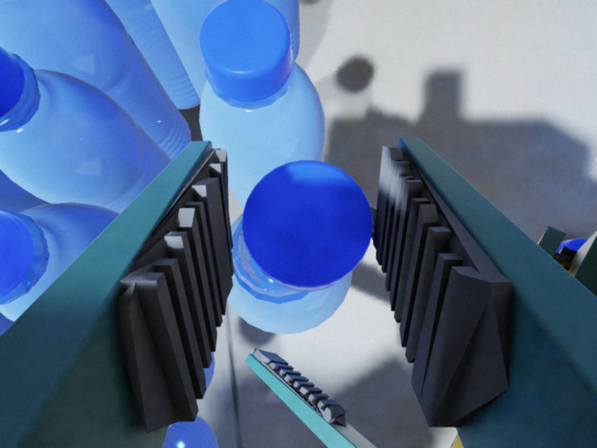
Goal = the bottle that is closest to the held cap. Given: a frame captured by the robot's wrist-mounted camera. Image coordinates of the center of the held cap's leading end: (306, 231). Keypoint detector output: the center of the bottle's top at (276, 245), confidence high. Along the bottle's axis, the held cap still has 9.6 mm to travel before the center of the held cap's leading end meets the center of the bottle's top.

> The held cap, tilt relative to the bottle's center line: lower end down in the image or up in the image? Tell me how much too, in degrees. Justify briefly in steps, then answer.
Lower end at (306, 231)
10 mm back along its center line: (307, 223)
If it were straight, that would be at (307, 224)
The difference has a component of 0.6 px up in the image
At about 4.44 px/mm, that's 0.6 / 4.44 = 0.1 mm
Its upper end leans asin(0.1 / 10) = 1° that way, so its lower end points down in the image
Final answer: down, 1°
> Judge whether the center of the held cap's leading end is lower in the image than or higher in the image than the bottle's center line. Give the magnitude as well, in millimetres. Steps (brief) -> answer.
Lower end at (306, 231), bottle at (276, 245)
Gap along the axis ≈ 9.6 mm
Pushed straight on, it lands at (306, 238)
Its miss has a component of 7.4 px up in the image
Scale that way ≈ 3.64 px/mm
Offset = 7.4 / 3.64 = 2.0 mm
Final answer: higher, 2.0 mm
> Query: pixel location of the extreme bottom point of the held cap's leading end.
(307, 291)
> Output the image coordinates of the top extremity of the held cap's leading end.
(306, 175)
